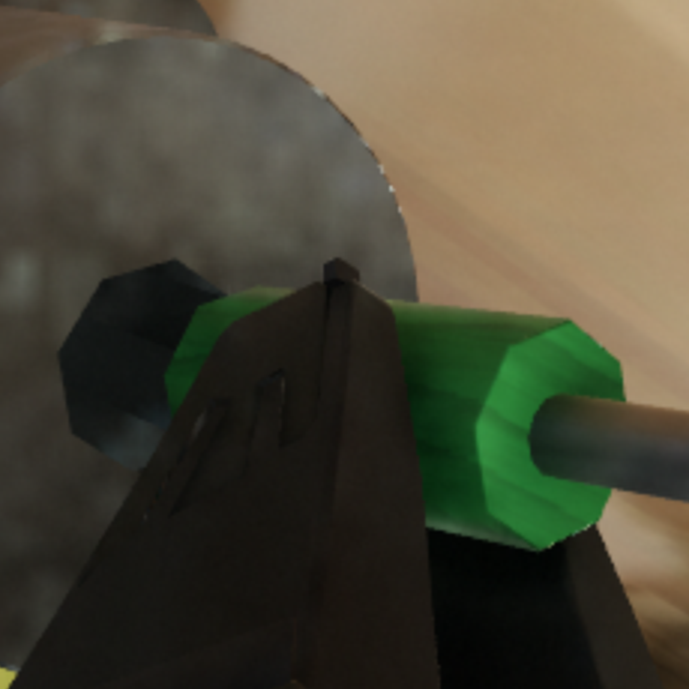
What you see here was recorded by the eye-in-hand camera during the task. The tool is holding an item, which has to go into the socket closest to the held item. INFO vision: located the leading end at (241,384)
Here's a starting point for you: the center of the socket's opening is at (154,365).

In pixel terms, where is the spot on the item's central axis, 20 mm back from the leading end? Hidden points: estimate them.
(435,415)
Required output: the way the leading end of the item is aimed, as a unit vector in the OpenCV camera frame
[-0.67, -0.08, 0.74]
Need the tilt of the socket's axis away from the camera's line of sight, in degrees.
31°
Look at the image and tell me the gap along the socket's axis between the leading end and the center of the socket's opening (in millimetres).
6 mm
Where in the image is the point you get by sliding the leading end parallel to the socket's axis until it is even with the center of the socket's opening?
(197,367)
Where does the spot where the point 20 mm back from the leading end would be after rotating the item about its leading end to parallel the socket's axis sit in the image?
(406,448)
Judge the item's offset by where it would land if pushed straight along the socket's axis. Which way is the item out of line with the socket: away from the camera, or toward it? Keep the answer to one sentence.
It is out of line away from the camera.
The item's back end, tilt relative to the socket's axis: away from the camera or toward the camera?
Away
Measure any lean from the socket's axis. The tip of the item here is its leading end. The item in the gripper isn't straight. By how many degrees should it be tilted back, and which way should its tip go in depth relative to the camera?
4°, tip away from the camera
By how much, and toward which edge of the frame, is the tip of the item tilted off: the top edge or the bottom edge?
7° toward the bottom edge
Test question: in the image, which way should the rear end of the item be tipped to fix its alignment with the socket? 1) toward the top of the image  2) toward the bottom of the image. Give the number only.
2
